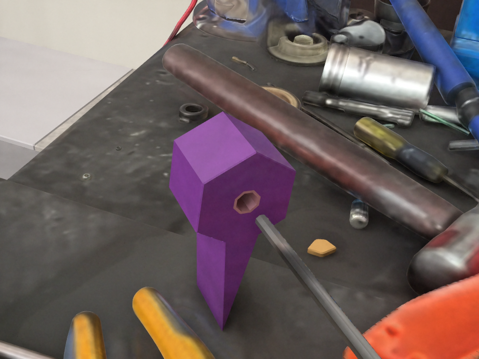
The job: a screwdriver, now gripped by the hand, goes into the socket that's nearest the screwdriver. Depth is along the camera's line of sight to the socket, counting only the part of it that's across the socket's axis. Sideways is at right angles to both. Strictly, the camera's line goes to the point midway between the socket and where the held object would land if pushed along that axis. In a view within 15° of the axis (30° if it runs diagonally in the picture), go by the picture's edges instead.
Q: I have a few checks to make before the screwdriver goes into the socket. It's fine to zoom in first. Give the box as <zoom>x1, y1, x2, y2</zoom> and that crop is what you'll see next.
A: <zoom>200, 170, 310, 280</zoom>
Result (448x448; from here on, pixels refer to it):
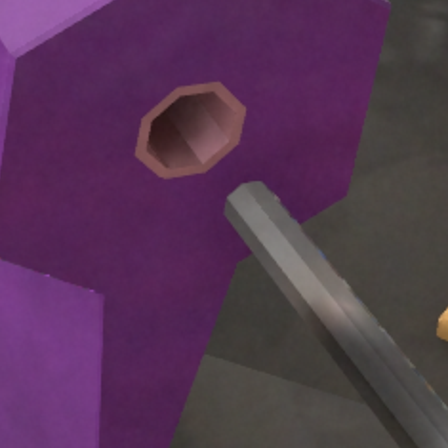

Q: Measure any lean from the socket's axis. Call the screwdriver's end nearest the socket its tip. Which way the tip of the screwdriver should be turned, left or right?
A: It should be turned to the right.

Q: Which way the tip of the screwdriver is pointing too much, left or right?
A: It points too much to the left.

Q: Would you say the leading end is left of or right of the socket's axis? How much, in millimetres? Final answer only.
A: 0.4 mm right

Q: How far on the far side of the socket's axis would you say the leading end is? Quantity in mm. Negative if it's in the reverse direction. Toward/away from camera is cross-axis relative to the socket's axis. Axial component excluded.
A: 2.2

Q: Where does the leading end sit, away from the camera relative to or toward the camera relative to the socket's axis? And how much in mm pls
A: 2.2 mm away

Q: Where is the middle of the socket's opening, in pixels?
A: x=191, y=131

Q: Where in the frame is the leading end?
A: x=245, y=199

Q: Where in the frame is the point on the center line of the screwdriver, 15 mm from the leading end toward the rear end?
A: x=321, y=294

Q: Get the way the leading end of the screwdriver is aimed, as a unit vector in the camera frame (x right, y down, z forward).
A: [-0.43, -0.53, 0.73]

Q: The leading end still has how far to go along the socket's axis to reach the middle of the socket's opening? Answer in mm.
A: 9.5 mm

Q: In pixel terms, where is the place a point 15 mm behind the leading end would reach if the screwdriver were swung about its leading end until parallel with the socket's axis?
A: x=317, y=298

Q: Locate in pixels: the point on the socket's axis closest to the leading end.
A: x=233, y=189

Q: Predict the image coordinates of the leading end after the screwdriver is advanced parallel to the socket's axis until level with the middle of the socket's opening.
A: x=203, y=141
